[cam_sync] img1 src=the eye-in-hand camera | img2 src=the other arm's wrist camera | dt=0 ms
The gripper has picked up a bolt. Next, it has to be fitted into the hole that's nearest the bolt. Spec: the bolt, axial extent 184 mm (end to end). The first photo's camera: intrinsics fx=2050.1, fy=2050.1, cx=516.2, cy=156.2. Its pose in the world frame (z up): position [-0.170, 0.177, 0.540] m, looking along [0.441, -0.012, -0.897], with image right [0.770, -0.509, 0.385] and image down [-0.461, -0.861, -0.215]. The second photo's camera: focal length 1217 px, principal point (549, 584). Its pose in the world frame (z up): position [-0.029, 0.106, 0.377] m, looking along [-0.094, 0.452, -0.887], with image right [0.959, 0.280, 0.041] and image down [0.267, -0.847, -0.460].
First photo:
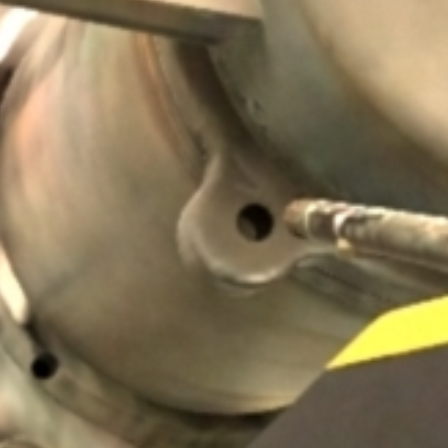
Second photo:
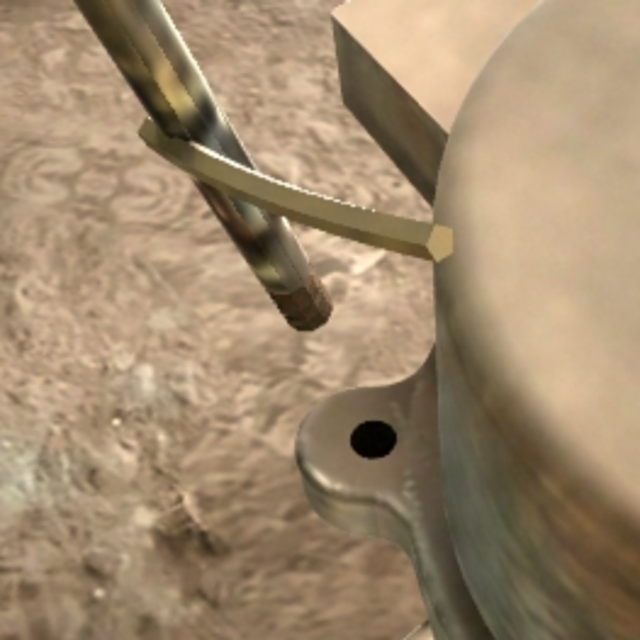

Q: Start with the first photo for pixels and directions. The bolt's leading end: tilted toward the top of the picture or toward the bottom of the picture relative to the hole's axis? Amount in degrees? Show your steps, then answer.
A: Leading end at (301, 218)
50 mm back along its center line: (417, 237)
If it were straight, that would be at (428, 136)
The difference has a component of 99.1 px toward the bottom of the picture
At about 8.52 px/mm, that's 99.1 / 8.52 = 11.6 mm
Its rear end leans asin(11.6 / 50) = 13° that way, so its leading end points toward the top of the picture
Answer: 13° up
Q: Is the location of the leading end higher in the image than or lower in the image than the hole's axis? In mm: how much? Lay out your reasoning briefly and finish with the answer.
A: Leading end at (301, 218), hole at (255, 222)
Gap along the axis ≈ 27.0 mm
Pushed straight in, it lands at (248, 252)
Its miss has a component of 30.5 px toward the bottom of the picture
Scale that way ≈ 6.59 px/mm
Offset = 30.5 / 6.59 = 4.6 mm
Answer: 4.6 mm lower
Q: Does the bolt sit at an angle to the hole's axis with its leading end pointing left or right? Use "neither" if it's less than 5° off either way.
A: neither
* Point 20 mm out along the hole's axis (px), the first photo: (293, 196)
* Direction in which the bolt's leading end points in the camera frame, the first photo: [-0.36, -0.02, 0.93]
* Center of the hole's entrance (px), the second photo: (373, 439)
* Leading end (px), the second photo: (310, 312)
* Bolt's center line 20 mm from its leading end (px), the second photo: (237, 194)
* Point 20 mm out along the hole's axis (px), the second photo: (357, 338)
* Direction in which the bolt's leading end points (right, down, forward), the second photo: [0.15, 0.33, 0.93]
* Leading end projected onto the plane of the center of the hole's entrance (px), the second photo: (339, 454)
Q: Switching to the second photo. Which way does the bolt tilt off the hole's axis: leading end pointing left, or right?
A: Right
